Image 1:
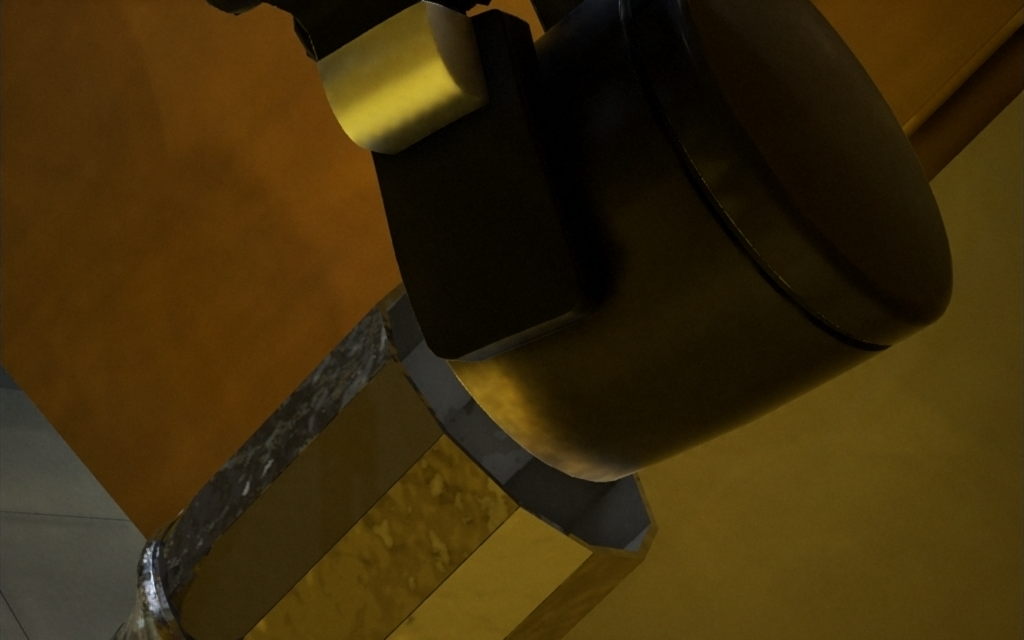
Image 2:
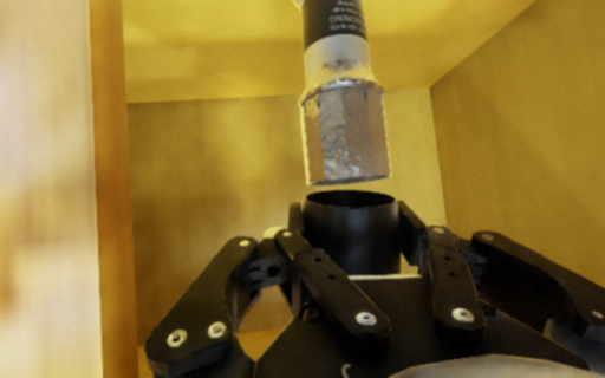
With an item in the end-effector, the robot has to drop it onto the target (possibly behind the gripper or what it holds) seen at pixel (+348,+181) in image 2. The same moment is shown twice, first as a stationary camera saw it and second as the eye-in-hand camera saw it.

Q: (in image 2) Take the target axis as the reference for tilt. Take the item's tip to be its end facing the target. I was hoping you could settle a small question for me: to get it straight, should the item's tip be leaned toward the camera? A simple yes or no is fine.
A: No
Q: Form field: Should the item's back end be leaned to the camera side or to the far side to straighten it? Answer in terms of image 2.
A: The back end should be leaned 13° to the camera side.
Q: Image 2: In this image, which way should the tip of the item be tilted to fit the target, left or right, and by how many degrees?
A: Left, 7 degrees
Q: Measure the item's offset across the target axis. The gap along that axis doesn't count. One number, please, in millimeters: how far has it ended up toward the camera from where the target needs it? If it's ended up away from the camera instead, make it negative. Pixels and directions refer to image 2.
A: +9.9 mm
